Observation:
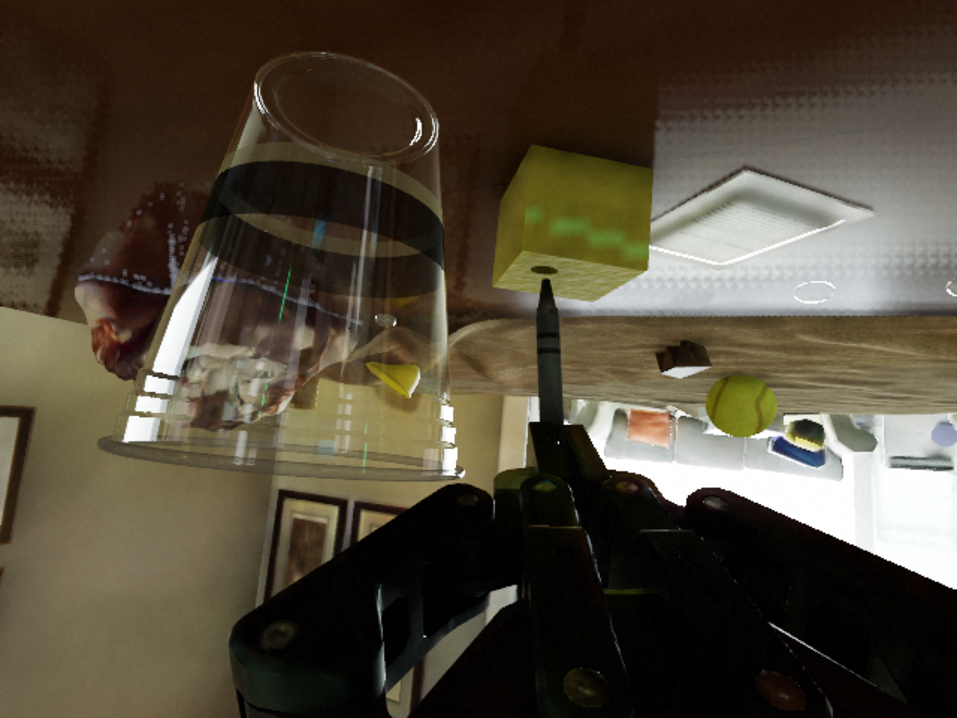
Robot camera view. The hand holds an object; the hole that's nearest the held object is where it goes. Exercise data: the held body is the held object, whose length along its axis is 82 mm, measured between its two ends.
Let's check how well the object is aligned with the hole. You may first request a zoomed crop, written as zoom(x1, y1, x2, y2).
zoom(450, 200, 600, 350)
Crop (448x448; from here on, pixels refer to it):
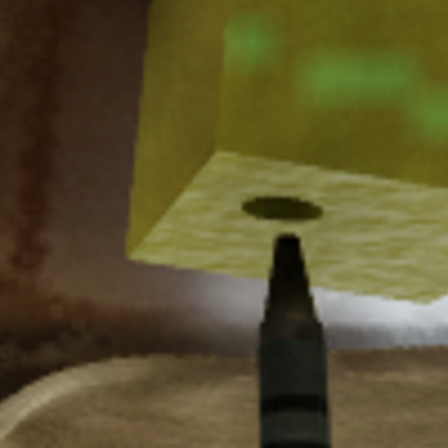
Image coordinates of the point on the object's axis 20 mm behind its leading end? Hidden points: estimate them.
x=293, y=390
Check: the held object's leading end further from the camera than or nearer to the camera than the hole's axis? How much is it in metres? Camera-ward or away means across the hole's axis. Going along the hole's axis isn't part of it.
Further, 0.0017 m
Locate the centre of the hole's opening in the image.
x=282, y=209
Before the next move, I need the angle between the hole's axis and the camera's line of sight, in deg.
71°
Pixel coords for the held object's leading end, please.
x=287, y=233
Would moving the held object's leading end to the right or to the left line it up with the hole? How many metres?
Left, 0.0008 m
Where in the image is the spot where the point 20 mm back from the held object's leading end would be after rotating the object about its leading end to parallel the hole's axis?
x=273, y=396
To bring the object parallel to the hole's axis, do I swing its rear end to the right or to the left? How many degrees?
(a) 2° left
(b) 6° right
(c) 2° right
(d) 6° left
d
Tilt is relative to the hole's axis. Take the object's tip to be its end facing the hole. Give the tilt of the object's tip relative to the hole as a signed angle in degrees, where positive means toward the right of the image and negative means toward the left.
-6°
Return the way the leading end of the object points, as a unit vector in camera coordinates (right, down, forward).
[0.00, -0.95, 0.30]
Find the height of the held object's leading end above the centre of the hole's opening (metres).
0.0024 m
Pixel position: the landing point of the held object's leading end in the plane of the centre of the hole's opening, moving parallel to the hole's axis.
x=288, y=214
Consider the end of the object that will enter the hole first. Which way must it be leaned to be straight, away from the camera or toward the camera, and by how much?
Toward the camera, 8°
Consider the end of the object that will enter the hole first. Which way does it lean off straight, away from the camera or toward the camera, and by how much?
Away from the camera, 8°
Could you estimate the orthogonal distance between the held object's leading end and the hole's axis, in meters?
0.0018 m
